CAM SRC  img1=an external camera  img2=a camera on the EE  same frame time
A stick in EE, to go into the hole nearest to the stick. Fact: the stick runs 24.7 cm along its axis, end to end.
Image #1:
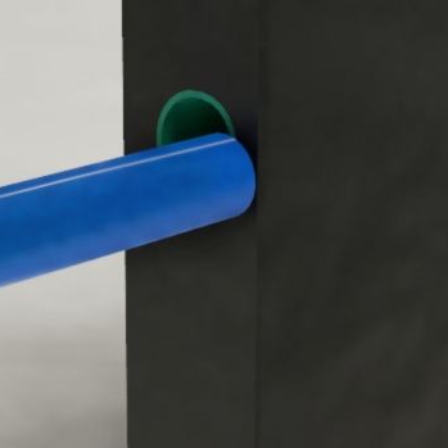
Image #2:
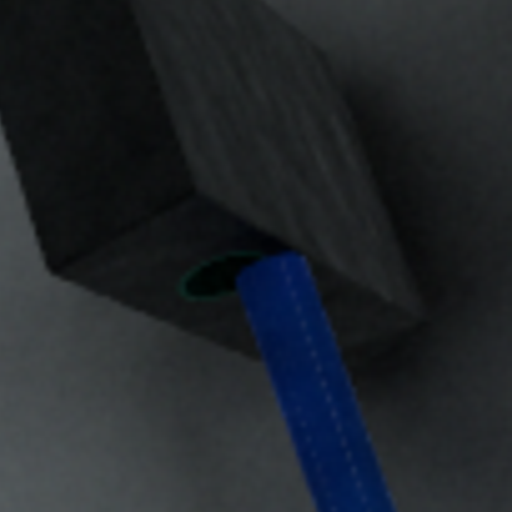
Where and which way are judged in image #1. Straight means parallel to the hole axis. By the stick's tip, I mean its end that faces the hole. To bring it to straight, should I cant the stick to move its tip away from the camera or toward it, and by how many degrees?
Tip away from the camera, 2°

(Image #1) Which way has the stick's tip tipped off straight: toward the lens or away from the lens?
Toward the lens, by 2°.

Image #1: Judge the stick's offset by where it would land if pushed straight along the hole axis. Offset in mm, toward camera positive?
3.7 mm

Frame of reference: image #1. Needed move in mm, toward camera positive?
-3.7 mm

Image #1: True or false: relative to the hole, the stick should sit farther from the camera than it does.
True

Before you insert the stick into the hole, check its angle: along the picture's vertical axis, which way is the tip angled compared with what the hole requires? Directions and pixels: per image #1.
Up

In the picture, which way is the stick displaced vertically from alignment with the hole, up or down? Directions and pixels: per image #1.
Down

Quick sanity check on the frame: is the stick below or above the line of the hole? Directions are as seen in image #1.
Below
